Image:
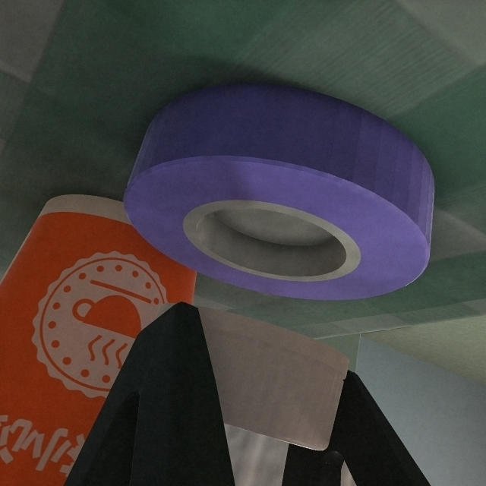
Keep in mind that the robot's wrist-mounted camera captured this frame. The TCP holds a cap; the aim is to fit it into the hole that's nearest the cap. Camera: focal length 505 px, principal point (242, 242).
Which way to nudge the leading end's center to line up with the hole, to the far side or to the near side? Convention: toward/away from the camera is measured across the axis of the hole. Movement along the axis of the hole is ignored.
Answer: far side
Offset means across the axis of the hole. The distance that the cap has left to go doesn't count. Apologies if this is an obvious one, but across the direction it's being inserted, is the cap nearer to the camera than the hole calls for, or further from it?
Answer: nearer
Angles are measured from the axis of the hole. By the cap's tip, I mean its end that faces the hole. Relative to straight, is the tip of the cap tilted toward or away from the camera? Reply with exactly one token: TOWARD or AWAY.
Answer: TOWARD
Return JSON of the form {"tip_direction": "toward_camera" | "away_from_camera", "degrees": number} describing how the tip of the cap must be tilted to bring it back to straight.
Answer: {"tip_direction": "away_from_camera", "degrees": 5.0}
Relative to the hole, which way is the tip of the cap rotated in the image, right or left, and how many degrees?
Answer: Right, 3.5 degrees
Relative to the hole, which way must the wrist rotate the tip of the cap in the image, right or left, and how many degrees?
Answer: Left, 3.5 degrees
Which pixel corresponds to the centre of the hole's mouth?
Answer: (269, 246)
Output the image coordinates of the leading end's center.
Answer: (252, 336)
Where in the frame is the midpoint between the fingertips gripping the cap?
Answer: (254, 350)
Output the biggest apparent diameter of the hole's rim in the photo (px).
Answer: 154
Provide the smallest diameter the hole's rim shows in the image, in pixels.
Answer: 62
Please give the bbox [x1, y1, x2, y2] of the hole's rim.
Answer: [196, 207, 346, 276]
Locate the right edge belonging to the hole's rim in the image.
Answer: (344, 262)
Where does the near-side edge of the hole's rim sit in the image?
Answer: (277, 211)
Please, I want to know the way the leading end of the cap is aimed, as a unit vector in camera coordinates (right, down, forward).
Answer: [0.27, -0.91, 0.31]
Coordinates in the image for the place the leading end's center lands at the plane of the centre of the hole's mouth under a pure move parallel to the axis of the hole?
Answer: (279, 209)
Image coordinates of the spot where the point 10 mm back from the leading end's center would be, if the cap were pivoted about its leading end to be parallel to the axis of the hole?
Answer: (241, 387)
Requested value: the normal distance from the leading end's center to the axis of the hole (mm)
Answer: 20.8
